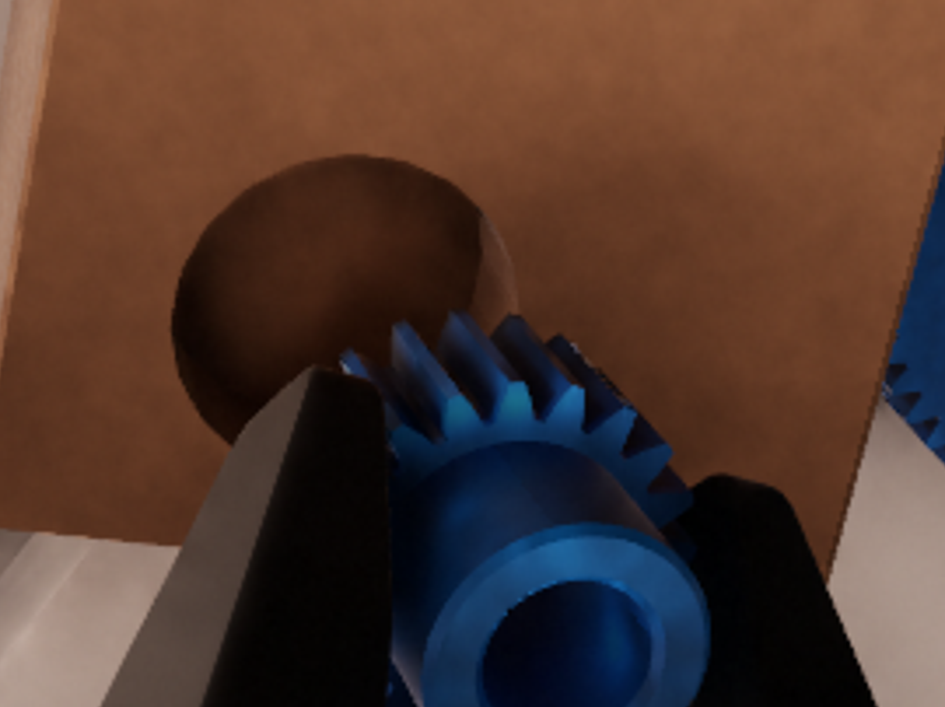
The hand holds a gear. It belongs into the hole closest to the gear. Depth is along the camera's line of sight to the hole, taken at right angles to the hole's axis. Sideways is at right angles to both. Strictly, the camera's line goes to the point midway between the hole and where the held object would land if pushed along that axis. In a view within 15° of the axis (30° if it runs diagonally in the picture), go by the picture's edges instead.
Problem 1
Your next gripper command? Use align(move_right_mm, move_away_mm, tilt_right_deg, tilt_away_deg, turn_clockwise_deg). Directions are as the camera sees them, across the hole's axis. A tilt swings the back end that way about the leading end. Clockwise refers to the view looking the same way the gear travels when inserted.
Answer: align(-1.7, 2.1, -5, -3, 0)

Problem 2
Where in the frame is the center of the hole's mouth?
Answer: x=346, y=321

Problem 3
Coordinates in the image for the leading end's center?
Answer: x=448, y=486

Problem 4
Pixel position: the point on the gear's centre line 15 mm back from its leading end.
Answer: x=534, y=611

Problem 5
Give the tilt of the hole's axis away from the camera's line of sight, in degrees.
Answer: 24

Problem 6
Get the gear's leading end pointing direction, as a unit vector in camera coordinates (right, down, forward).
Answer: [-0.24, -0.31, 0.92]

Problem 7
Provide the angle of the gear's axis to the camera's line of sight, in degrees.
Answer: 31

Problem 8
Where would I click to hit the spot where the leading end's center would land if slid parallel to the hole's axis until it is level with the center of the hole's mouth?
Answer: x=357, y=286
